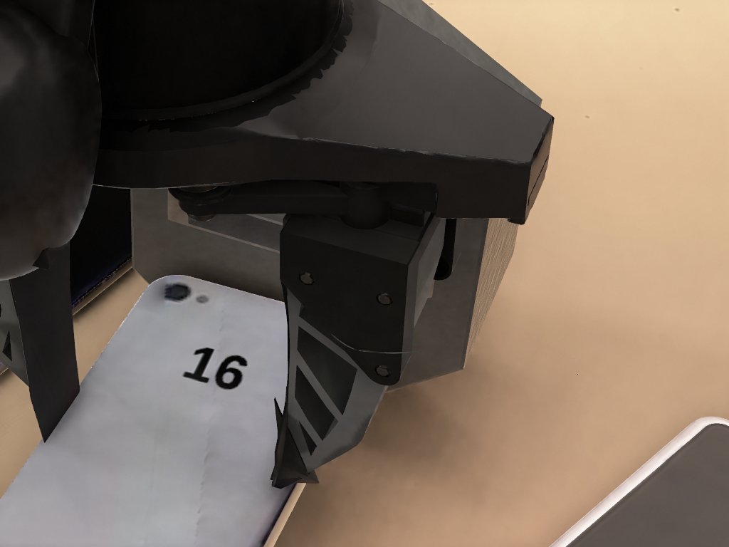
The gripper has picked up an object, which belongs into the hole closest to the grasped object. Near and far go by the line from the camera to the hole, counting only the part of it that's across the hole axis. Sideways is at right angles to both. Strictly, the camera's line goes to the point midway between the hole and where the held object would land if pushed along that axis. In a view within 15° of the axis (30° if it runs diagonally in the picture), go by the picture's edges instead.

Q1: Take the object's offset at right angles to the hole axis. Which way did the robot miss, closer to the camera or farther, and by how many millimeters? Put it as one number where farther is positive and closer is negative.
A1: +16.3 mm
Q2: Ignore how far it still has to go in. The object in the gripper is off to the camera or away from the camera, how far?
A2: Away from the camera, 16.3 mm.
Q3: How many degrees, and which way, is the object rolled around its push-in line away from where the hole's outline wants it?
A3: 3° counterclockwise.
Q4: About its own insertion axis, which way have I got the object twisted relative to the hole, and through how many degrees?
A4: Counterclockwise, through 3 degrees.
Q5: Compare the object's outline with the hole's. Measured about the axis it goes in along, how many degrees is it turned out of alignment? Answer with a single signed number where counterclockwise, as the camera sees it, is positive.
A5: +3 degrees
